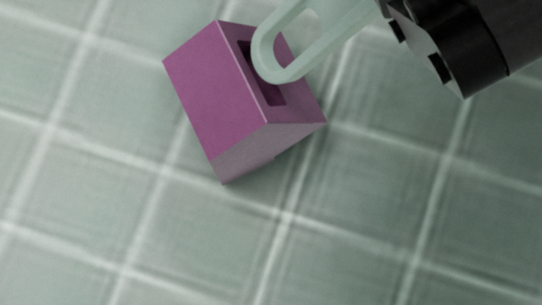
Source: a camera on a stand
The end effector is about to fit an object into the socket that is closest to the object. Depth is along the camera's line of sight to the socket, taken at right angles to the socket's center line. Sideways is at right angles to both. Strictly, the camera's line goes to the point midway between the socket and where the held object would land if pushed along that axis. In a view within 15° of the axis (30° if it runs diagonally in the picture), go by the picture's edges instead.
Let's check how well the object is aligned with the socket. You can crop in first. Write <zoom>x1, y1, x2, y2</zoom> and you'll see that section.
<zoom>220, 0, 410, 190</zoom>
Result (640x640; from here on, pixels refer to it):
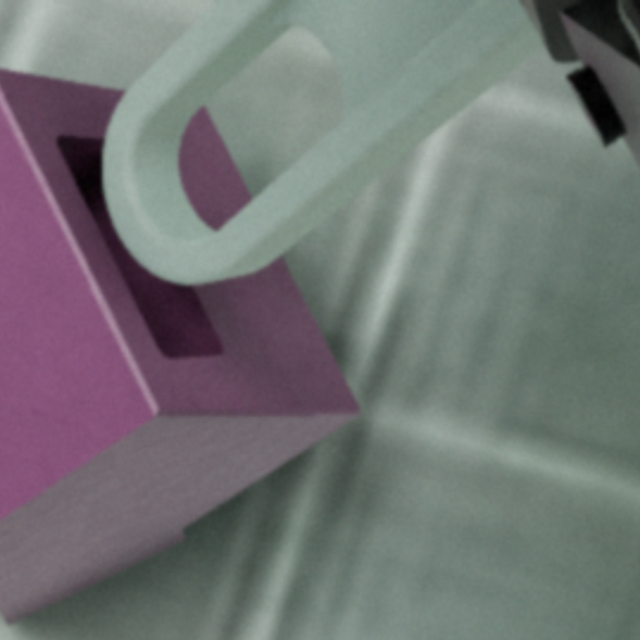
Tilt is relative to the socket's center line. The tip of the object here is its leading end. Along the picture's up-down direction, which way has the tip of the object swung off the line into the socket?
Downward
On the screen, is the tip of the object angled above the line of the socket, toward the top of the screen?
No
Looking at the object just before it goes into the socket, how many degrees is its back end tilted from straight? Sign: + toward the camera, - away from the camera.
+11.1°
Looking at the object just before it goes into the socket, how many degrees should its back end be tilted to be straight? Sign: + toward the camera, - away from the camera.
-11.1°
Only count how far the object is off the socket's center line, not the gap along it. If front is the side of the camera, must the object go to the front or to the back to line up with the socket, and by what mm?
To the back, 3 mm.
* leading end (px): (137, 228)
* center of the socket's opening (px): (140, 246)
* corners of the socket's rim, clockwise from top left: (50, 131), (119, 141), (229, 359), (162, 357)
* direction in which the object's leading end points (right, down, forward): [-0.62, 0.48, 0.63]
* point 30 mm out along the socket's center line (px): (384, 73)
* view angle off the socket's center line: 65.1°
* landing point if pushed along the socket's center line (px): (118, 241)
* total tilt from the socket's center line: 12.1°
